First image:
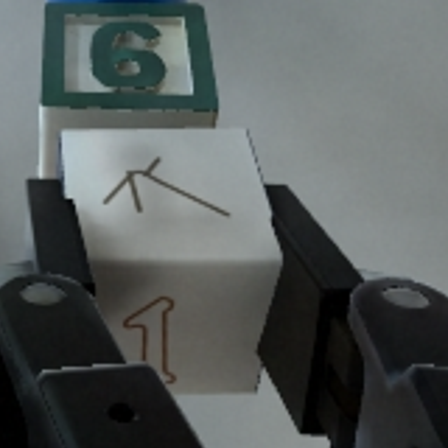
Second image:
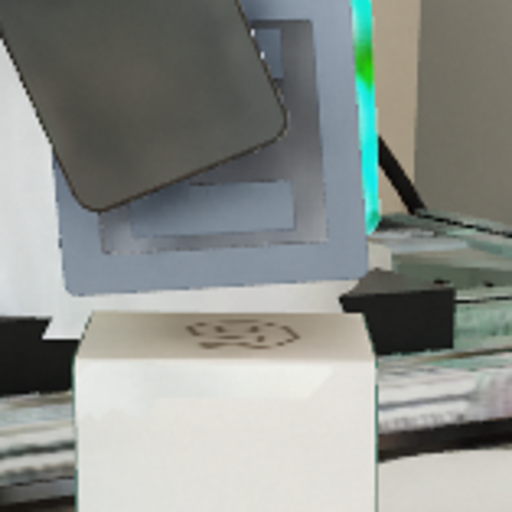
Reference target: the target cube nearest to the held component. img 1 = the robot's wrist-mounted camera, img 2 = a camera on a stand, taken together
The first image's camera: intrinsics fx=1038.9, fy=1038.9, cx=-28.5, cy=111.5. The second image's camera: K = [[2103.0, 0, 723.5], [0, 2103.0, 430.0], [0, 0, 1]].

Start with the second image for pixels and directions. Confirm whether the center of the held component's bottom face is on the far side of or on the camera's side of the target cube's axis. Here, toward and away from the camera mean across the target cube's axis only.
far side

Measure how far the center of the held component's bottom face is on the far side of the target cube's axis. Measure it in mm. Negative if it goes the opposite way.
3

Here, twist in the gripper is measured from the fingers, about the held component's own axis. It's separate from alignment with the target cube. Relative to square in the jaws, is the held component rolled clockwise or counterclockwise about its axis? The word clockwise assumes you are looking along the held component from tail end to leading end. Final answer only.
counterclockwise

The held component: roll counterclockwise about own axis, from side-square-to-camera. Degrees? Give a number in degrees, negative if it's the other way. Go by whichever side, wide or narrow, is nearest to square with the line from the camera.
-2

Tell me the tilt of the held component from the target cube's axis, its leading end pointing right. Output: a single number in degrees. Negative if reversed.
5

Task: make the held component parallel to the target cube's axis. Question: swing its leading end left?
yes

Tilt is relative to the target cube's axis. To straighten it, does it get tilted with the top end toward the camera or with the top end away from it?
Top toward

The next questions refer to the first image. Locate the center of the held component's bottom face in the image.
(144, 195)

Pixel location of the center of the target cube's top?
(123, 173)

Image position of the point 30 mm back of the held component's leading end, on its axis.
(171, 331)

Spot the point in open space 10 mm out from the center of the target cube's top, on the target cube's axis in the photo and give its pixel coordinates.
(125, 216)

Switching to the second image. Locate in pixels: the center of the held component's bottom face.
(223, 275)

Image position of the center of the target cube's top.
(228, 332)

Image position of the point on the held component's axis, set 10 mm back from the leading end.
(215, 182)

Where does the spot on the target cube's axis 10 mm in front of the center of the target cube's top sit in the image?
(229, 239)

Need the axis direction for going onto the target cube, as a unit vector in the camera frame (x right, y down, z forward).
[-0.06, 0.97, 0.22]

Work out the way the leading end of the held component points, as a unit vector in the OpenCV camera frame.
[0.04, 0.99, 0.17]

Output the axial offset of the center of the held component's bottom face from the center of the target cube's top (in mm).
6 mm

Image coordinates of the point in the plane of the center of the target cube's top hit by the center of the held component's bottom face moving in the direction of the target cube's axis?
(223, 327)

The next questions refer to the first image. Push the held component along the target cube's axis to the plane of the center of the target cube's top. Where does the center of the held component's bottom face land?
(142, 171)

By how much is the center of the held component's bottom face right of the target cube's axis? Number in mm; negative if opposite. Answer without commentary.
3

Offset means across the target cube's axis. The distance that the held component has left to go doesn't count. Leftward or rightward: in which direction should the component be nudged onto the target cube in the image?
Leftward

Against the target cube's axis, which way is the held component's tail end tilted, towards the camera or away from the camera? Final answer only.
towards
